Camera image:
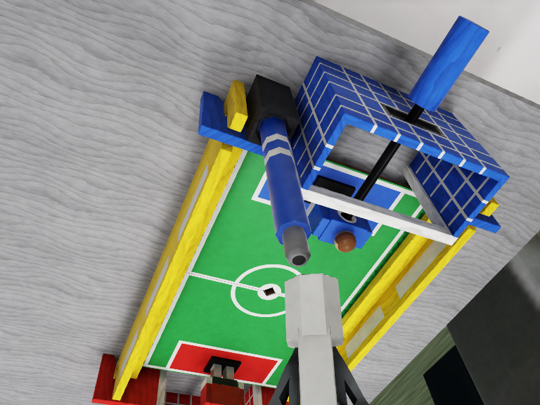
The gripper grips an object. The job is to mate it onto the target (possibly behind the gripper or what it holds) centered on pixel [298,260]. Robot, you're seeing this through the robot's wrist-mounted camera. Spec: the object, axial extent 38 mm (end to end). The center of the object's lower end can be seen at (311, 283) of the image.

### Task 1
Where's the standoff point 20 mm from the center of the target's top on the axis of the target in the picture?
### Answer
(308, 307)

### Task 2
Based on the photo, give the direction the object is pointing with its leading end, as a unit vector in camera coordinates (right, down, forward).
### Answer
[-0.01, -0.85, 0.52]

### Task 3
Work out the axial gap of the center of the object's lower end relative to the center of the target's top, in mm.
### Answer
12.3 mm

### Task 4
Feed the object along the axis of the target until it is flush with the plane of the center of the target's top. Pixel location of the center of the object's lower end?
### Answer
(305, 255)

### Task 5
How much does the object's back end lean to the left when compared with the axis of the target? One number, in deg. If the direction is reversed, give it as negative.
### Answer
8

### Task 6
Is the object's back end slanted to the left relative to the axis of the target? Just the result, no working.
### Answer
Yes

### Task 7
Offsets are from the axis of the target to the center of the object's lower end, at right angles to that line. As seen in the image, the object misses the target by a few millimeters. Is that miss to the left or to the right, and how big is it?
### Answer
To the right, 2.4 mm

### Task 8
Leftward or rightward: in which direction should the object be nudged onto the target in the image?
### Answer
Leftward

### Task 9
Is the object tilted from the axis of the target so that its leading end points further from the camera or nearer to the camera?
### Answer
Nearer

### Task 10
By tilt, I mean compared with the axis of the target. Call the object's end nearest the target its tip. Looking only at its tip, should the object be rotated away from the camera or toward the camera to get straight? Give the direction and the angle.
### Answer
Away from the camera, 20°

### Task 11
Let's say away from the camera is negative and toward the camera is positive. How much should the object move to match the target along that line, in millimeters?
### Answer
-1.5 mm

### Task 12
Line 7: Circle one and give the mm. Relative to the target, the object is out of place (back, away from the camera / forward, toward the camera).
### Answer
Forward, toward the camera, 1.5 mm
